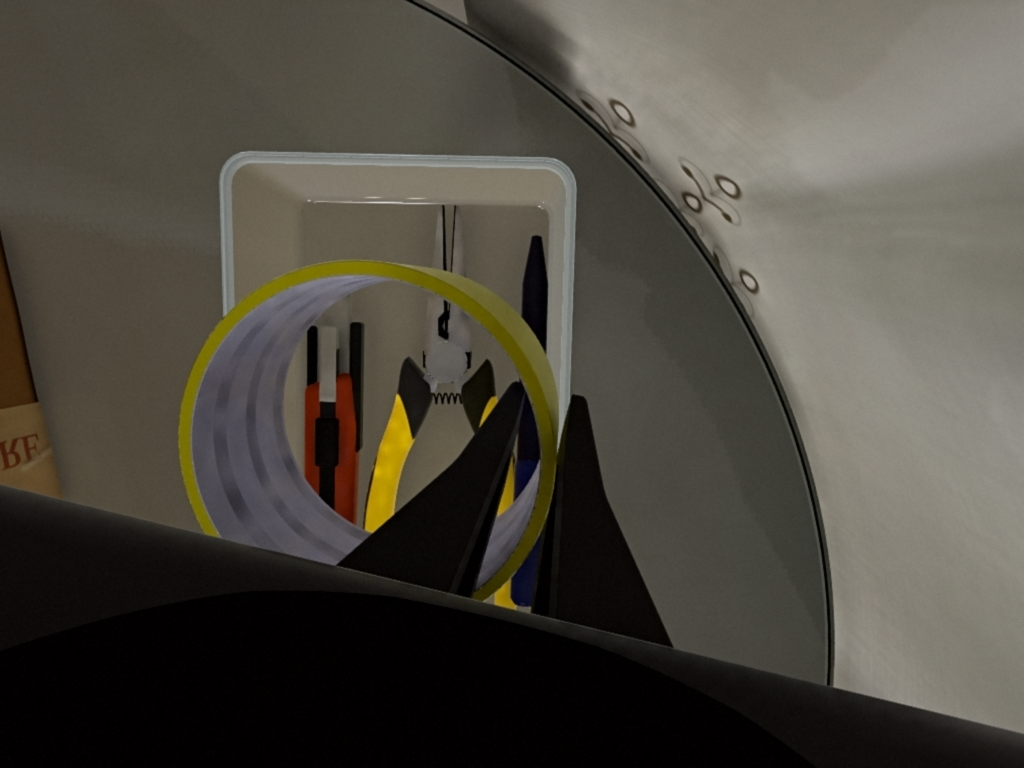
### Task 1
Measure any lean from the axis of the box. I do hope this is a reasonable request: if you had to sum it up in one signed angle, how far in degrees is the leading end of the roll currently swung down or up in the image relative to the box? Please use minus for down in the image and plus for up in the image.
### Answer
+2°

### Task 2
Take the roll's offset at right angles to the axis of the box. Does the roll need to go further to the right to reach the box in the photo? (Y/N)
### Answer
N

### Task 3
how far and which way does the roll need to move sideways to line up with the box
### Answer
7.1 mm left

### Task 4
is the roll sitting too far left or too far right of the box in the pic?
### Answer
too far right

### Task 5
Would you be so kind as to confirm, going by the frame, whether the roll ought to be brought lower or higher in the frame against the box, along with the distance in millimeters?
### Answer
Lower, 9.8 mm

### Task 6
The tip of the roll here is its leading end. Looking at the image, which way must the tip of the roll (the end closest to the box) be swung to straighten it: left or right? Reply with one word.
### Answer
left
